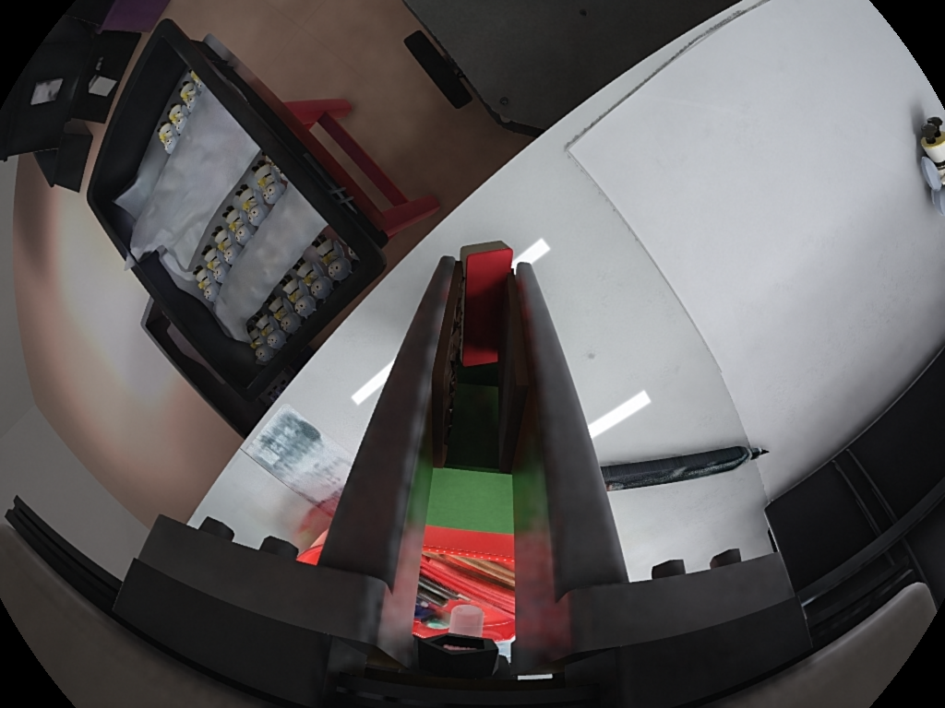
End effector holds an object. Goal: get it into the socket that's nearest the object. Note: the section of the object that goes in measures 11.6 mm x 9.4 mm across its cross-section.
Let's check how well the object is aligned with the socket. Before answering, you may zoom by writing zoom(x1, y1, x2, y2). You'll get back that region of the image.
zoom(350, 240, 570, 460)
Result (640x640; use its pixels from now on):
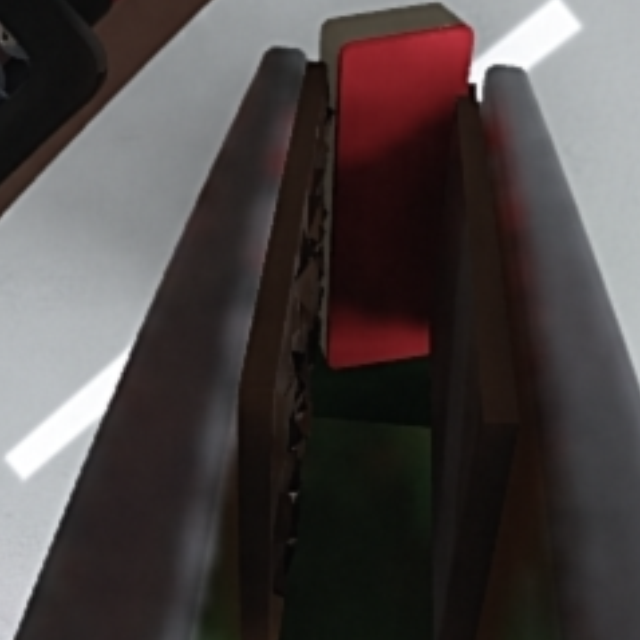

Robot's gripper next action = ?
Twist the object 19° clockwise, as seen from its tail end. Then push it straight in.

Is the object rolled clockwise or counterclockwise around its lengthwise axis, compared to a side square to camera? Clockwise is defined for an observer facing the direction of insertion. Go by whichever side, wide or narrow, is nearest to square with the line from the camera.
Counterclockwise

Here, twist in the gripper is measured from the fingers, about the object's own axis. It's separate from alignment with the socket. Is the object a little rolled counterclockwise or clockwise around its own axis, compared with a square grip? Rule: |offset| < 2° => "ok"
Counterclockwise

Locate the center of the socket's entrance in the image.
(369, 383)

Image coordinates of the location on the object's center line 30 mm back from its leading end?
(388, 57)

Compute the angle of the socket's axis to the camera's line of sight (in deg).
57°

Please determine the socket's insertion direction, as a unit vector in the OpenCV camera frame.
[-0.05, 0.86, 0.51]

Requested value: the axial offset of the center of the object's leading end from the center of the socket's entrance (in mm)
5 mm

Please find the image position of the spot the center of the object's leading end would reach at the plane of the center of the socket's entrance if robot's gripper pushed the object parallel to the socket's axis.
(368, 382)

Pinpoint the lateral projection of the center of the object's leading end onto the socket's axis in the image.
(372, 342)
